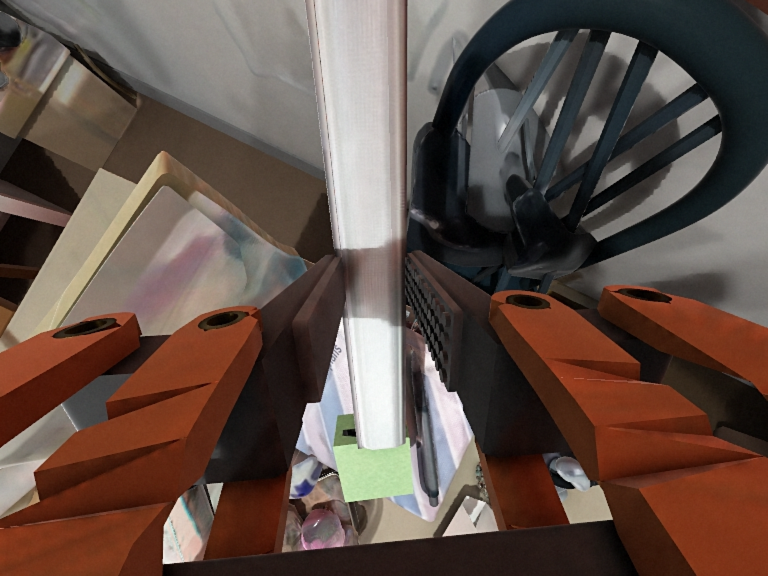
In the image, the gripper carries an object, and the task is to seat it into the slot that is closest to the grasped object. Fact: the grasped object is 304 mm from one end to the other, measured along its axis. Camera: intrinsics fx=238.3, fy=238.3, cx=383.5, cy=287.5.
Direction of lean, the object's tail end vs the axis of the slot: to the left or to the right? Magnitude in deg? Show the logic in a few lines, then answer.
Leading end at [381, 446]
50 mm back along its center line: [378, 388]
If it were straight, that would be at [373, 384]
The difference has a component of 4.0 px to the right
At about 1.77 px/mm, that's 4.0 / 1.77 = 2.3 mm
Its tail end leans asin(2.3 / 50) = 3° that way, so its leading end points to the left
Final answer: Right, 3 deg

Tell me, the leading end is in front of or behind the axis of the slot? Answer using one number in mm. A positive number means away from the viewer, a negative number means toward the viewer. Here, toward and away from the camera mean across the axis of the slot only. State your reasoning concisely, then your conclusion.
Leading end at [381, 446], slot at [370, 431]
Gap along the axis ≈ 3.0 mm
Pushed straight in, it lands at [382, 449]
Its miss has a component of 20.8 px toward the viewer
Scale that way ≈ 1.38 px/mm
Offset = 20.8 / 1.38 = 15.1 mm
Final answer: -15.1

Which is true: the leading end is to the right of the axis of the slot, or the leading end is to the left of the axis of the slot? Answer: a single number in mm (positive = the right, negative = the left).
+6.1
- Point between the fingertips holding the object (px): [374, 277]
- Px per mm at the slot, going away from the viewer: 1.3
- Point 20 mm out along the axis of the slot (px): [367, 409]
